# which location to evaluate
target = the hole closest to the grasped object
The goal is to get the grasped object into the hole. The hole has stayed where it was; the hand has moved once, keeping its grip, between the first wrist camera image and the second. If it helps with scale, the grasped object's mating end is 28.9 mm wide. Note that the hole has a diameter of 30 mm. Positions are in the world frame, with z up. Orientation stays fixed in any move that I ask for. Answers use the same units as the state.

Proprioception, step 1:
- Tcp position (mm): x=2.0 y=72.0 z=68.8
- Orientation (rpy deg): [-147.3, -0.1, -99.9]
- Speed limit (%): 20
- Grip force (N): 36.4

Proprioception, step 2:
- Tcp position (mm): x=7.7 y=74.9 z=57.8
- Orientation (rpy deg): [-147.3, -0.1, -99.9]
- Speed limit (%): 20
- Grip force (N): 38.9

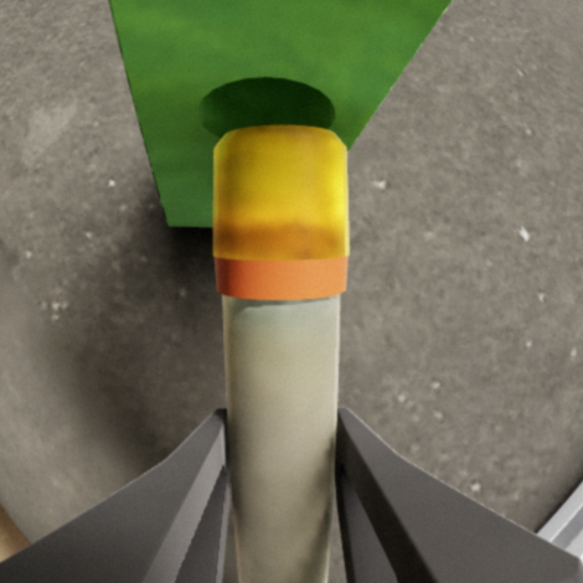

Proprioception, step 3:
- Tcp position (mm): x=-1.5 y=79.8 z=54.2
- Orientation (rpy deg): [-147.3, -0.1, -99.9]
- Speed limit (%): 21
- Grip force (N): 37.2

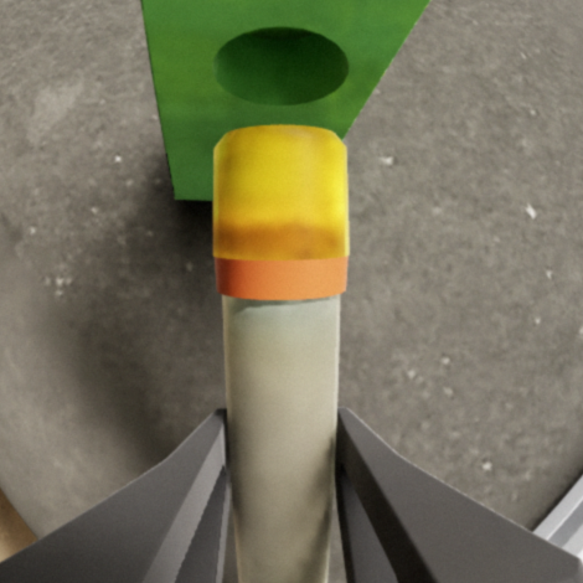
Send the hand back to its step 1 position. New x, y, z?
x=2.0 y=72.0 z=68.8
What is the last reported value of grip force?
37.2 N
